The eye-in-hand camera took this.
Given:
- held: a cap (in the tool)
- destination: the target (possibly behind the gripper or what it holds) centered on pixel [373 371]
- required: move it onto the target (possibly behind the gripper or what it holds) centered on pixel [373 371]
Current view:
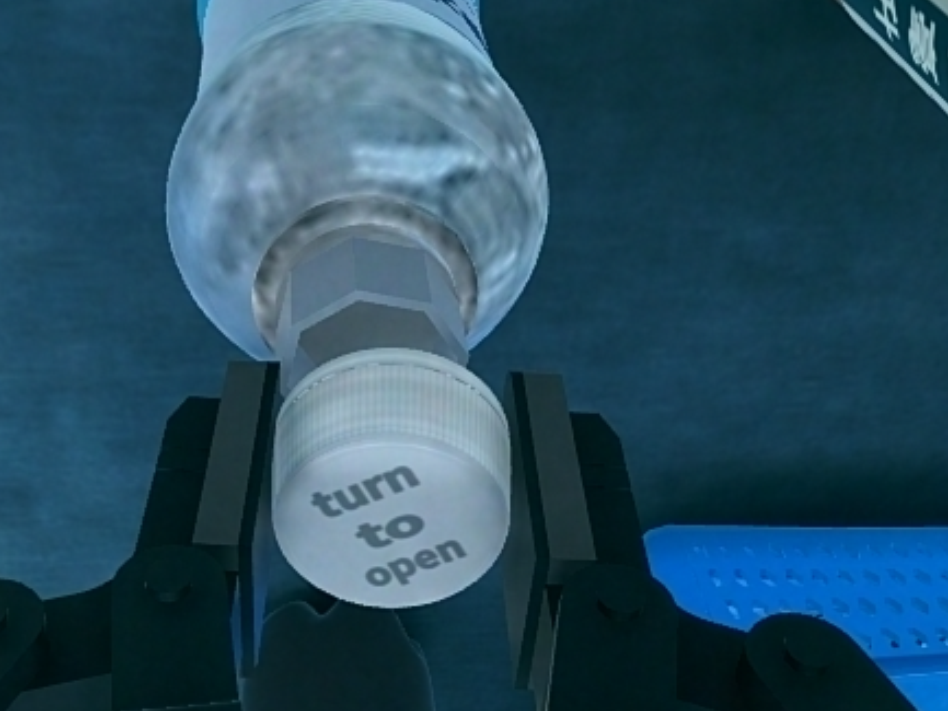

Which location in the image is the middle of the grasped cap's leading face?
[391, 442]
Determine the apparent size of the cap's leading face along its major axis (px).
235 px
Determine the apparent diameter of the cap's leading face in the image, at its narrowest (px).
182 px
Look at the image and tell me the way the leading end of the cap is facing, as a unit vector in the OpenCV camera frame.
[0.04, -0.60, 0.80]
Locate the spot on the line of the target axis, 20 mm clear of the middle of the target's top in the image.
[382, 467]
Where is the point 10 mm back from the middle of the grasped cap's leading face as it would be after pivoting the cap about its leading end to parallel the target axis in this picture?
[396, 491]
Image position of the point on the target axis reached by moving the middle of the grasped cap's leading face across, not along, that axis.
[375, 392]
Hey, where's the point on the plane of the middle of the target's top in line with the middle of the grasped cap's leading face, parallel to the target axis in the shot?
[388, 420]
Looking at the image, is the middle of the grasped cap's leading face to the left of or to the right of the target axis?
right
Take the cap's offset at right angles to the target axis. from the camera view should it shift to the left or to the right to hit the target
to the left
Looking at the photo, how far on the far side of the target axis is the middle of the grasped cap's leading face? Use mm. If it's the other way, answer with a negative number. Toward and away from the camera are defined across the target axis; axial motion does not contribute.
8.5
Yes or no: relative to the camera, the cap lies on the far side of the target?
Yes
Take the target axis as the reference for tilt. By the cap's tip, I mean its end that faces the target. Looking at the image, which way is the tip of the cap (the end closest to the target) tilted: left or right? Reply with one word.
right
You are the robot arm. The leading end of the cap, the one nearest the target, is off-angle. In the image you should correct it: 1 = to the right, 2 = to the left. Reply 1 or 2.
2
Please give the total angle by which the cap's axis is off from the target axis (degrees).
4.2°
